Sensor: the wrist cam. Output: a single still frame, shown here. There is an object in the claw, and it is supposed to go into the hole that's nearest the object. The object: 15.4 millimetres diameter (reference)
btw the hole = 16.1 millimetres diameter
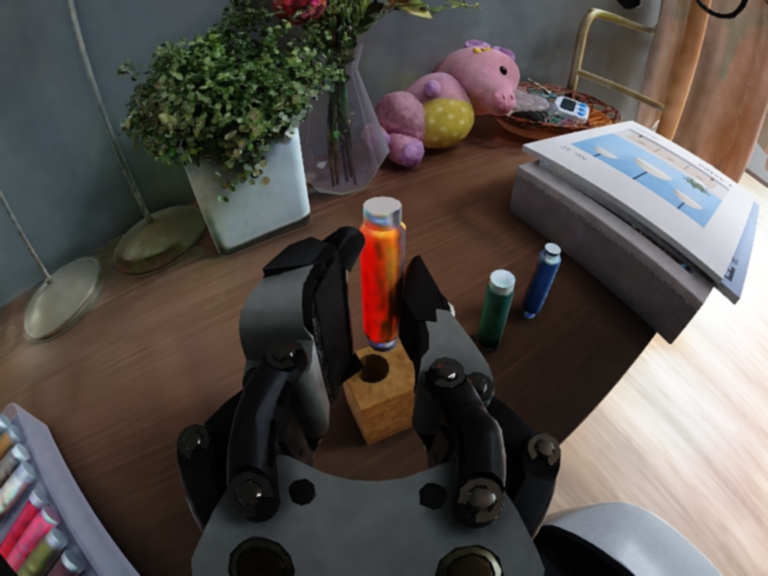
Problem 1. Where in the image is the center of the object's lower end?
(382, 341)
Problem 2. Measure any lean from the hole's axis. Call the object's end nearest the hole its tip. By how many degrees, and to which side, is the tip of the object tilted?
2° to the left
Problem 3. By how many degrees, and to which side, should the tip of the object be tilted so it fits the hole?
2° to the right
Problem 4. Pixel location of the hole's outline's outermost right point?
(389, 367)
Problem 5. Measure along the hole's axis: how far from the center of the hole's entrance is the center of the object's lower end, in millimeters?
21.8 mm
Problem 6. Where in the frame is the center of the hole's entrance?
(372, 368)
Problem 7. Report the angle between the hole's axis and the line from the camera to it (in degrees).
31 deg
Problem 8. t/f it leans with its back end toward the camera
false
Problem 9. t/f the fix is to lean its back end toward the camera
true
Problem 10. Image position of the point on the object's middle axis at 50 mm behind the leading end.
(382, 239)
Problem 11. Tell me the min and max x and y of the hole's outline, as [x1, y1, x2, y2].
[355, 354, 389, 382]
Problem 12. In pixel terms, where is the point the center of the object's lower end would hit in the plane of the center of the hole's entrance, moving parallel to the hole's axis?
(383, 367)
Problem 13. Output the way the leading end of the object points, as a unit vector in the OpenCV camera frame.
[0.00, 0.77, 0.64]
